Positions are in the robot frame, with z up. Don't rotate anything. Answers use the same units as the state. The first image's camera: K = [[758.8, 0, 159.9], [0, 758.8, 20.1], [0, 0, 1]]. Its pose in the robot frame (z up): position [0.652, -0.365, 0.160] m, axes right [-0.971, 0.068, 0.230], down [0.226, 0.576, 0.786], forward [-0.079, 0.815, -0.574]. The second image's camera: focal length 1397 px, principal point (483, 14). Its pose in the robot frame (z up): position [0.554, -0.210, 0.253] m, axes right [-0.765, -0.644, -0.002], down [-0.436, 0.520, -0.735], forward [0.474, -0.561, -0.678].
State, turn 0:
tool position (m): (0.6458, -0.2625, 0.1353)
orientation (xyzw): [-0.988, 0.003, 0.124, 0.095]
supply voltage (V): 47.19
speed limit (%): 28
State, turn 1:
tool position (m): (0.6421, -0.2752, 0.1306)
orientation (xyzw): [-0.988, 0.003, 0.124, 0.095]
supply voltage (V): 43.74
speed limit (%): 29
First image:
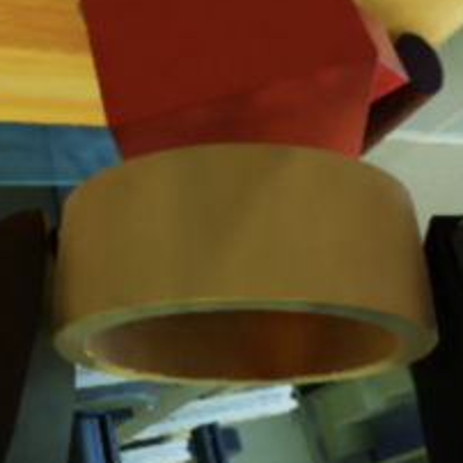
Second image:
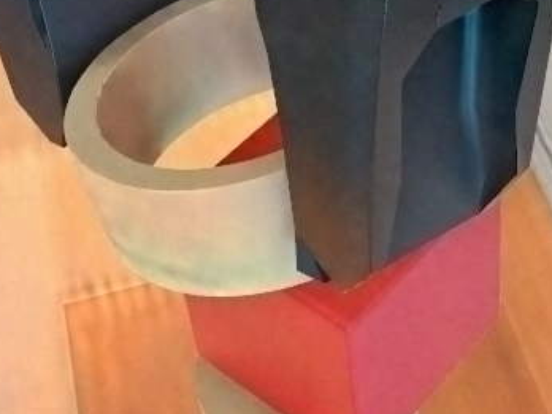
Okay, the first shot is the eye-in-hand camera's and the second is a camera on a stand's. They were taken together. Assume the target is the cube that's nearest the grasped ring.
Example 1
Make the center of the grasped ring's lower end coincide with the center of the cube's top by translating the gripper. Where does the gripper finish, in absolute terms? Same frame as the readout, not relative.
(0.6387, -0.2805, 0.1251)
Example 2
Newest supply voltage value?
43.74 V
